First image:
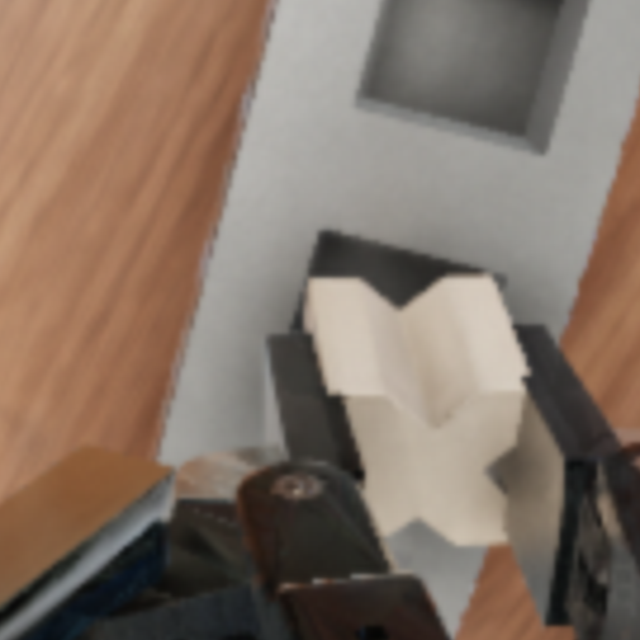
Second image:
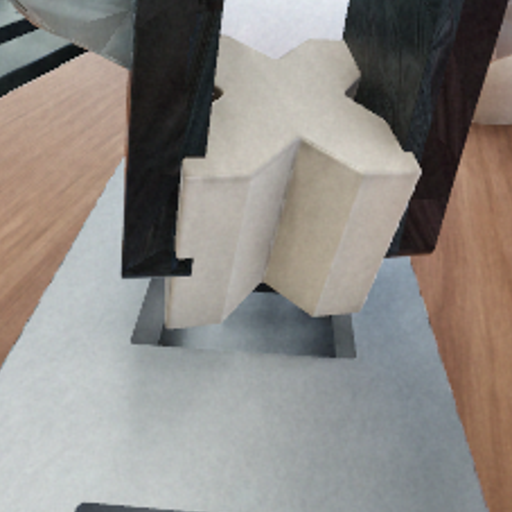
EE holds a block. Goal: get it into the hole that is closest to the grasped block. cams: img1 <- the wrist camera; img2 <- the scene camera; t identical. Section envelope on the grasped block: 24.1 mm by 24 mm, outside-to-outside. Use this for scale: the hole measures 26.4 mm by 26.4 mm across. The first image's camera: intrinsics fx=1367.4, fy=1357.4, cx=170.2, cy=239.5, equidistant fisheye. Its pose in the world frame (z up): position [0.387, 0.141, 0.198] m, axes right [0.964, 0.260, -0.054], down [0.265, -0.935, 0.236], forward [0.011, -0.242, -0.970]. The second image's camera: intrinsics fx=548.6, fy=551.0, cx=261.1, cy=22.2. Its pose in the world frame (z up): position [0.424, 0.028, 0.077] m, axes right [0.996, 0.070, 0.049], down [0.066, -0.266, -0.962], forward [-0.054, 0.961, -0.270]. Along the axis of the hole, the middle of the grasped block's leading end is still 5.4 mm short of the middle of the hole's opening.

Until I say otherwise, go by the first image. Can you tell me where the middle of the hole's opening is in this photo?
(387, 343)
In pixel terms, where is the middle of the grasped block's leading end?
(393, 353)
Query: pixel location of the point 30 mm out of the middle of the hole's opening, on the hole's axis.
(413, 424)
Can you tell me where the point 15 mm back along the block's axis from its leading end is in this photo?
(410, 423)
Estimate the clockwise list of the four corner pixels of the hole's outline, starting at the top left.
(319, 227), (509, 276), (451, 452), (267, 408)
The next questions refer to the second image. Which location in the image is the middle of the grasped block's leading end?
(252, 236)
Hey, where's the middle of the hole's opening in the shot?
(250, 272)
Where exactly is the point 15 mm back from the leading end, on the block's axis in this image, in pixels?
(271, 156)
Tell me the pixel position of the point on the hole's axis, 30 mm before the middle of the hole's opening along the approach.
(260, 66)
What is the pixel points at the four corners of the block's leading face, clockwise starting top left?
(162, 170), (315, 168), (362, 316), (164, 331)
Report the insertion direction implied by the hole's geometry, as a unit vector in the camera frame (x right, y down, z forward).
[-0.05, 0.96, 0.27]
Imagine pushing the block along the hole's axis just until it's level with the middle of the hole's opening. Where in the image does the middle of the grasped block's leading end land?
(251, 269)
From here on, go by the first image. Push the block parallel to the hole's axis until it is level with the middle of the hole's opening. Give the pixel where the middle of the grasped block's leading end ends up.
(389, 340)
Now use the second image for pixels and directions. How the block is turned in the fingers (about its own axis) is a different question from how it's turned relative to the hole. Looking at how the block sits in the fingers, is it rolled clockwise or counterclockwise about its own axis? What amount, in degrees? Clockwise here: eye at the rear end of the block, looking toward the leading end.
1° clockwise
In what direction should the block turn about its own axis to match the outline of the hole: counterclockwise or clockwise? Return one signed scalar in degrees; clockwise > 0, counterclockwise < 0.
+14
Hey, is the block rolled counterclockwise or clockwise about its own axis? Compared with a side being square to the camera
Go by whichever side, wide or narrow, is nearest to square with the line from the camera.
Counterclockwise
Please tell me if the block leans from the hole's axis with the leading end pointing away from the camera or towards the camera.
Away
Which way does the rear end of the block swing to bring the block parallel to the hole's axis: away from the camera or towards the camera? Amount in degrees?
15° away
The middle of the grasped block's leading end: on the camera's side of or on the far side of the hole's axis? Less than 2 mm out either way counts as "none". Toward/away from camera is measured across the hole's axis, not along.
none
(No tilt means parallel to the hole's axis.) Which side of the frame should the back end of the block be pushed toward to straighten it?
Left
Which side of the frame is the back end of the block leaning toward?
Right
